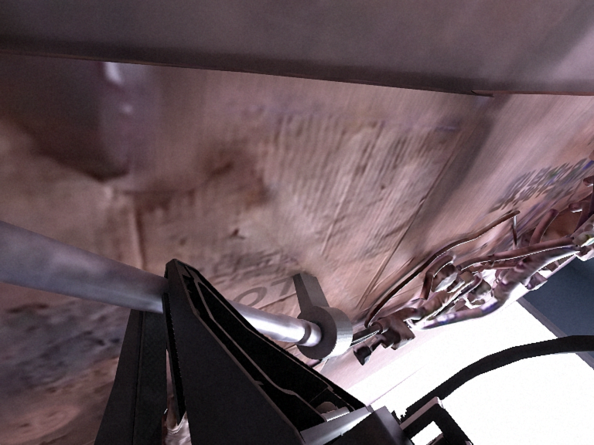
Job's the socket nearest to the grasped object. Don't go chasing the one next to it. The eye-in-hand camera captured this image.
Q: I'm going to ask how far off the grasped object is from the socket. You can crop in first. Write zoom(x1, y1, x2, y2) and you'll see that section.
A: zoom(240, 280, 340, 380)
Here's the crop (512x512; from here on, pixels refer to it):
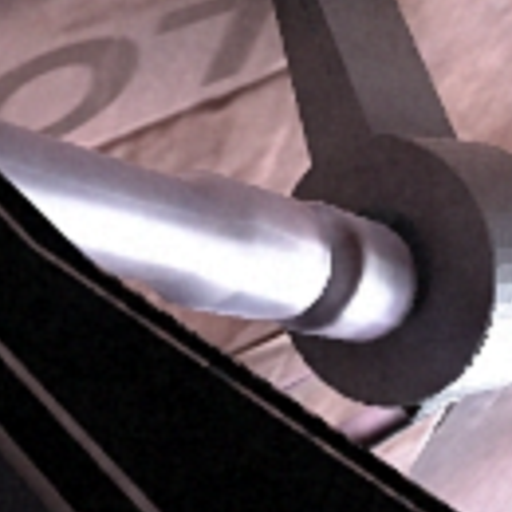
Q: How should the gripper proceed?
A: Swing the grasped object's tail end 6° down in the image and 13° away from the camera, pivoting on its leading end. Move the grasped object 1.7 mm up in the image and 1.0 mm towards the camera. Then slide it straight in.
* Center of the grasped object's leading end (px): [363, 280]
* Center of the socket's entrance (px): [379, 268]
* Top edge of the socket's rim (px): [374, 205]
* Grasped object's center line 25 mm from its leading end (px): [311, 266]
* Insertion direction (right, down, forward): [0.54, 0.25, 0.80]
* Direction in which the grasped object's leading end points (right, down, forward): [0.34, 0.39, 0.86]
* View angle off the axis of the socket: 30°
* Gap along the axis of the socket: 3.3 mm
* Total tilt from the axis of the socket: 14°
